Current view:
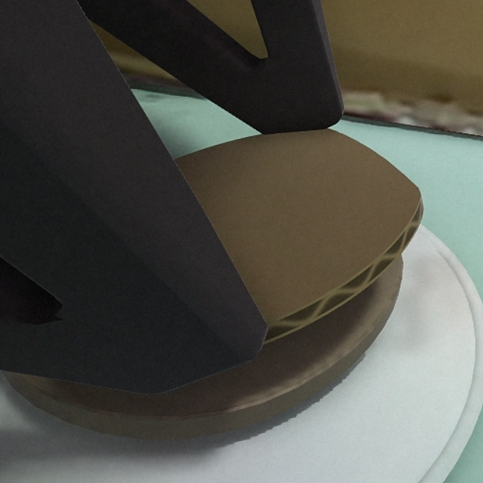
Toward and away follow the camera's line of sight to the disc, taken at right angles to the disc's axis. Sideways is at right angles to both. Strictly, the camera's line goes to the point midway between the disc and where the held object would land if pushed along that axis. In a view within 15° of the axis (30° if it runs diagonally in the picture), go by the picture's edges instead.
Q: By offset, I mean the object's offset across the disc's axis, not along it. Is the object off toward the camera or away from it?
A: toward
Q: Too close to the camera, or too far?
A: Too close.
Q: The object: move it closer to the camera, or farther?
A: Farther
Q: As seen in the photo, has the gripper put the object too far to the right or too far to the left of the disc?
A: It has put it too far to the right.
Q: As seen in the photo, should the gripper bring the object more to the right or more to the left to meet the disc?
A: It should bring it more to the left.
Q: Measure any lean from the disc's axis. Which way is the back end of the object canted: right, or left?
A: It's canted left.
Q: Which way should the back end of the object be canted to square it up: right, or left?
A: It should be canted right.
